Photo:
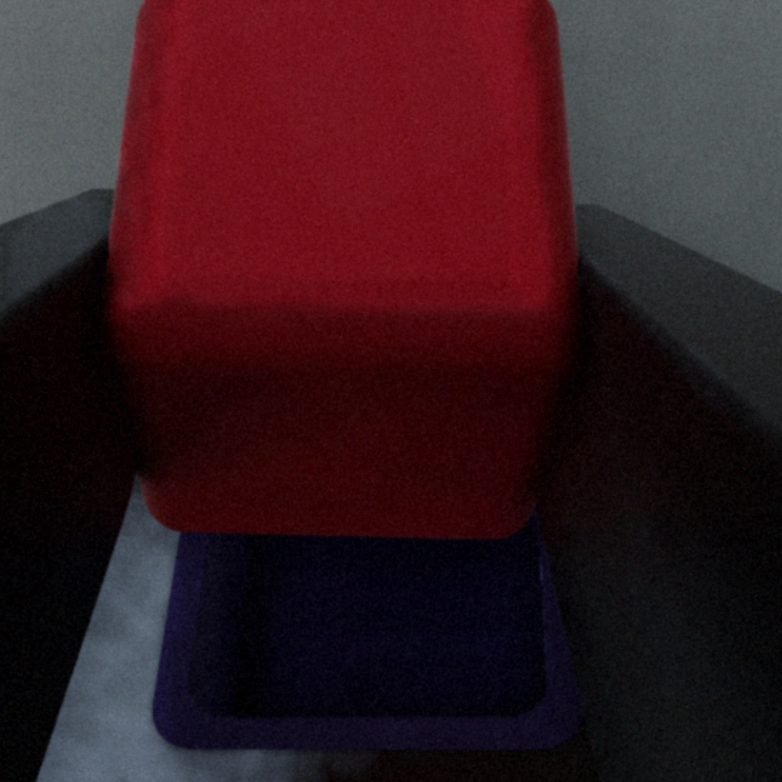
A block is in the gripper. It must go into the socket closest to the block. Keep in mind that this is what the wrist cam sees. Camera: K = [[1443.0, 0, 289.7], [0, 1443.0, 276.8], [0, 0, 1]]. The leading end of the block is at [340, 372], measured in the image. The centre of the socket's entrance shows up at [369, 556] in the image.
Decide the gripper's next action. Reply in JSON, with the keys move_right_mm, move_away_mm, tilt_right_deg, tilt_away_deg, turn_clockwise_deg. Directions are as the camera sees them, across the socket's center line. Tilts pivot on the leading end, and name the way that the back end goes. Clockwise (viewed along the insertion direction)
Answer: {"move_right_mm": -0.3, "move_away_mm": -0.2, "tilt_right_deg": -5, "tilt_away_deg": 14, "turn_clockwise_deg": 1}
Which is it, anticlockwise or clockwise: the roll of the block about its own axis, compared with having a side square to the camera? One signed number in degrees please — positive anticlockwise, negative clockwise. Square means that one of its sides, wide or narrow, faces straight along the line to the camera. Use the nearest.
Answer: 0
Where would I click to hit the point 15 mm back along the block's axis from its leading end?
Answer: [342, 252]
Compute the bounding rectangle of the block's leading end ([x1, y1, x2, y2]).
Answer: [149, 219, 526, 548]
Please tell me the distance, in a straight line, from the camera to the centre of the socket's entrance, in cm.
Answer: 11.7 cm
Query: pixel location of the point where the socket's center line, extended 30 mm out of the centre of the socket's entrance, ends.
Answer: [320, 290]
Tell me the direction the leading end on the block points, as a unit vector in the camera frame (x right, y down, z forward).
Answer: [0.02, 0.54, 0.84]
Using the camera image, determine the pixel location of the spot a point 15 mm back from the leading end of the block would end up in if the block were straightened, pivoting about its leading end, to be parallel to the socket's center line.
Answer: [311, 211]
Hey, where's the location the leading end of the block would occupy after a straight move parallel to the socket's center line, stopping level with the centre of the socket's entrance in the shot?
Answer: [373, 553]
